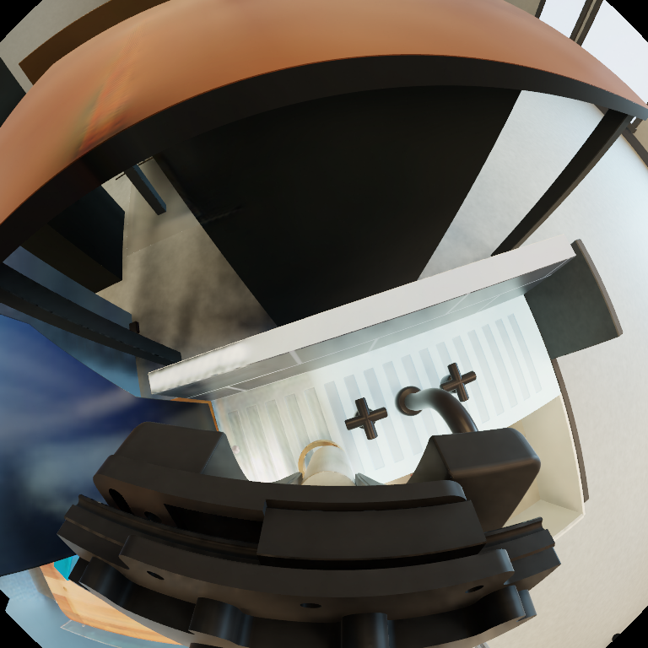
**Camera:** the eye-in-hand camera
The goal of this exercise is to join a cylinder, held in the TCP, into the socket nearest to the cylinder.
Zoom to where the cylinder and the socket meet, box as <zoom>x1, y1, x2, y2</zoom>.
<zoom>280, 400, 380, 500</zoom>
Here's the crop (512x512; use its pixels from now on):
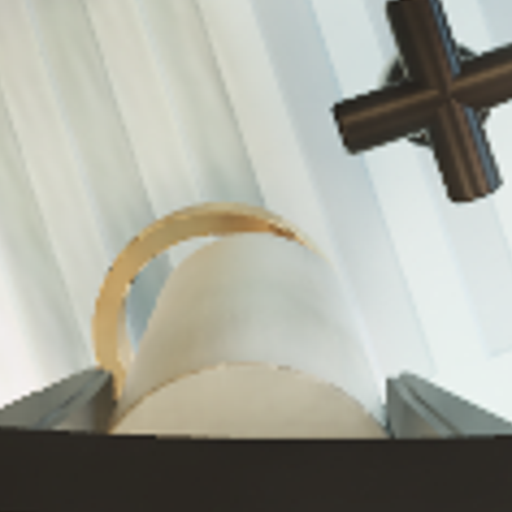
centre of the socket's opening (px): (220, 333)
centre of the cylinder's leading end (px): (253, 327)
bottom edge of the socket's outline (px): (220, 430)
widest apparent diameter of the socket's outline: 207 px
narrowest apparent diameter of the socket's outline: 193 px
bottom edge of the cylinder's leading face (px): (253, 420)
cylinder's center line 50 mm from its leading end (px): (251, 410)
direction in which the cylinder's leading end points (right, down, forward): [0.02, 0.27, 0.96]
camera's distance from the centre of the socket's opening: 24.8 cm
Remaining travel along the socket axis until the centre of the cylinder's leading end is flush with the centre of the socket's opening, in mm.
Can't tell exactly from nearly end-on: about 6 to 32 mm. A side view would help.
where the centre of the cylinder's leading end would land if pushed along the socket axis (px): (254, 308)
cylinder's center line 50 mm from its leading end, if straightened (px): (249, 405)
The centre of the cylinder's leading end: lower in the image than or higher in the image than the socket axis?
higher
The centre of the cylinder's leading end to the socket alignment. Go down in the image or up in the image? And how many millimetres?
down, 4.2 mm
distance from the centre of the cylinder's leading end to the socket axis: 6.9 mm
